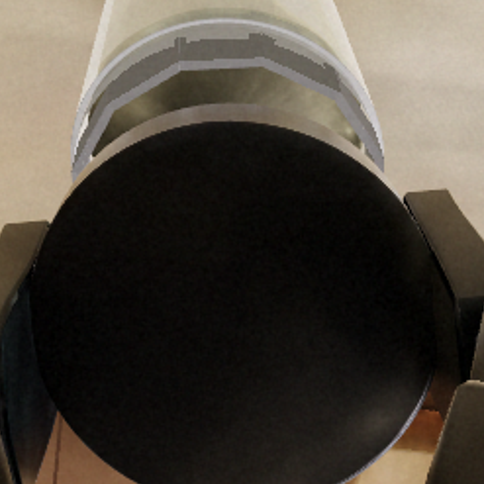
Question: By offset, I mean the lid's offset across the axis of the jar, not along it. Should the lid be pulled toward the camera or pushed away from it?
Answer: pulled
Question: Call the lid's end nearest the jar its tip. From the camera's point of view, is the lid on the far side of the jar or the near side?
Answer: The far side
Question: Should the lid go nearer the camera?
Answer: Yes
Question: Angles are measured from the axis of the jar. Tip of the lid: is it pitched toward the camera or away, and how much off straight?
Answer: Away, 14°
